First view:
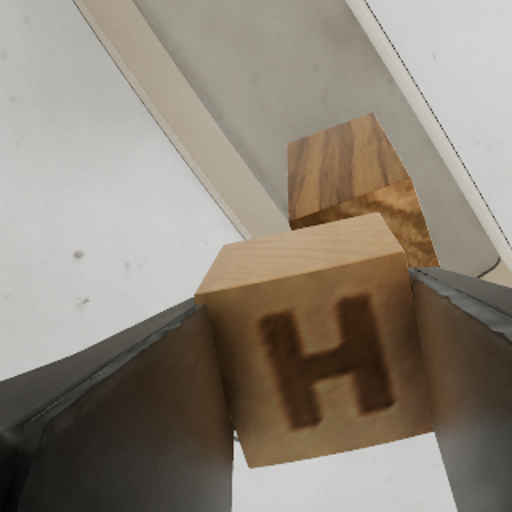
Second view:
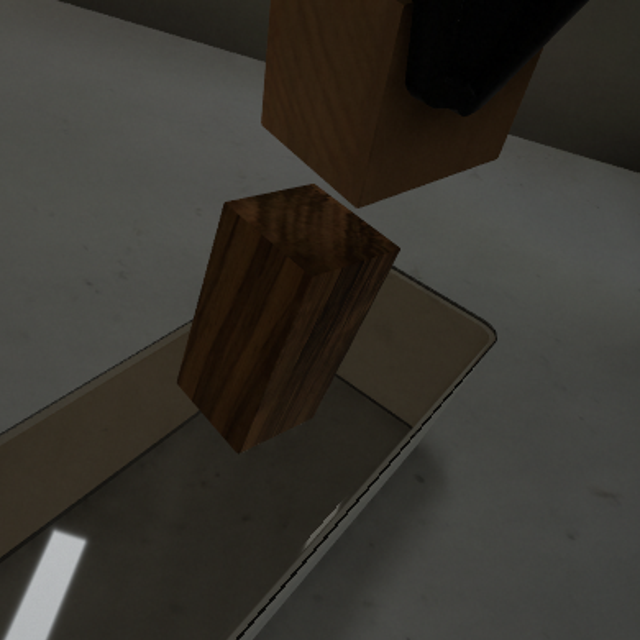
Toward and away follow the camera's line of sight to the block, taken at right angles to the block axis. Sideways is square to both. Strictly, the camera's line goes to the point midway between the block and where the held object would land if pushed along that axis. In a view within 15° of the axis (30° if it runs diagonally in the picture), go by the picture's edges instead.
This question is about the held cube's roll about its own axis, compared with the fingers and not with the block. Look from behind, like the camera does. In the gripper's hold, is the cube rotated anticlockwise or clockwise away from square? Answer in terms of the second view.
It's rotated anticlockwise by 6 degrees.
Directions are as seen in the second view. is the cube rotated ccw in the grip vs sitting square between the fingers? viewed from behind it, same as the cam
yes
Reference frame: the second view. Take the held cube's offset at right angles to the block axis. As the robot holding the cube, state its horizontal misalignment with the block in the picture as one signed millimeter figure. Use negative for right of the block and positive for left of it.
-5.0 mm
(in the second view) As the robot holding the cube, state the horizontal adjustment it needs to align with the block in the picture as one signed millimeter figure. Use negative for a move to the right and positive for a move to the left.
+5.0 mm
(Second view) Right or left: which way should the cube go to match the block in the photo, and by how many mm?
Left, 5.0 mm
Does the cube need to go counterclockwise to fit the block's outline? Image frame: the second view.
Yes
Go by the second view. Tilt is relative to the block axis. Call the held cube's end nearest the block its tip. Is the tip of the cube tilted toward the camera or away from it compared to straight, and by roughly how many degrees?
Away from the camera, 10°
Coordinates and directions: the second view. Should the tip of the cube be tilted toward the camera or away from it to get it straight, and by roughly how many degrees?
Toward the camera, 10°
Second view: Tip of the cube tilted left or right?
Right
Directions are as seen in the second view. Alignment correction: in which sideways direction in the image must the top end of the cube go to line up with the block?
Right
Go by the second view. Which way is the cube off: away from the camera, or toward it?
toward
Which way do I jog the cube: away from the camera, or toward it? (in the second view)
away
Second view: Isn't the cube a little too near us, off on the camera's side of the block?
Yes
